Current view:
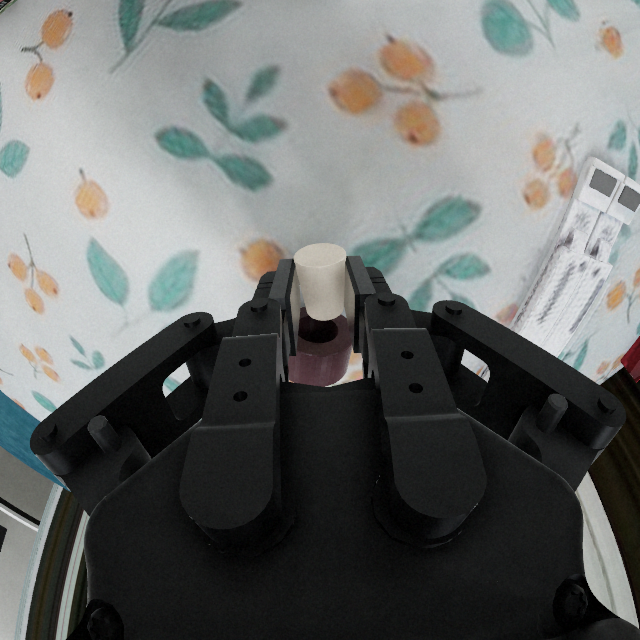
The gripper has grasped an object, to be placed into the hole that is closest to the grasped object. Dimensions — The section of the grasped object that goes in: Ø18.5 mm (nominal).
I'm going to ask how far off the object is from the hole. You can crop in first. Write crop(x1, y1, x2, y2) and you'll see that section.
crop(240, 230, 380, 370)
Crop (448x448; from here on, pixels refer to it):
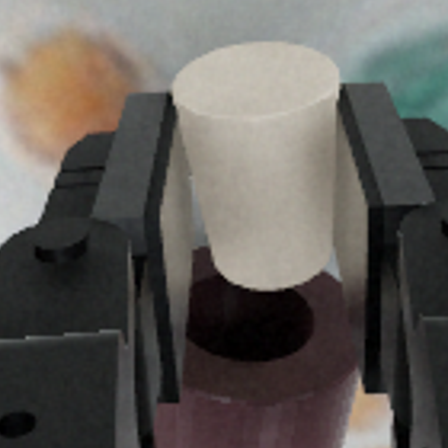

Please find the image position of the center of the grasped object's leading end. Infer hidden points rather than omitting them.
[272, 253]

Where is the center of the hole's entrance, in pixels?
[245, 315]

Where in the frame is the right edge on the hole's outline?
[315, 324]

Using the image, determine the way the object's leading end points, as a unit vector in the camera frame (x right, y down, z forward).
[0.09, 0.77, 0.64]

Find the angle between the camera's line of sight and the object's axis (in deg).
52 deg

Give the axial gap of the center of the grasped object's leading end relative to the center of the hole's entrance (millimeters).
10 mm

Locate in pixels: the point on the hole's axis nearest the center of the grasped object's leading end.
[252, 257]

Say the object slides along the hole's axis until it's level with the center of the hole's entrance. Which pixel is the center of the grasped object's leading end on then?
[264, 311]

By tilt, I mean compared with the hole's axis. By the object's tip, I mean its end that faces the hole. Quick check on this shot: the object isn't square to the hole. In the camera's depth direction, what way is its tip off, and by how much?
Away from the camera, 3°

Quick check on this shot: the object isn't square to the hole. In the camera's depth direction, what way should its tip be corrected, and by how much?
Toward the camera, 3°

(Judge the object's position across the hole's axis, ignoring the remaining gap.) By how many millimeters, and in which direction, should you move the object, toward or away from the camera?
1 mm toward the camera

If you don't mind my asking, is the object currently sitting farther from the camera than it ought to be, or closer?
farther

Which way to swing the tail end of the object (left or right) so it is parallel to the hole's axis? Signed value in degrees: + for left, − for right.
-11

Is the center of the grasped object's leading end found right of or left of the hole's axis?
Right

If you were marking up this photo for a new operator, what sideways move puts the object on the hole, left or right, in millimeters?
Left, 3 mm
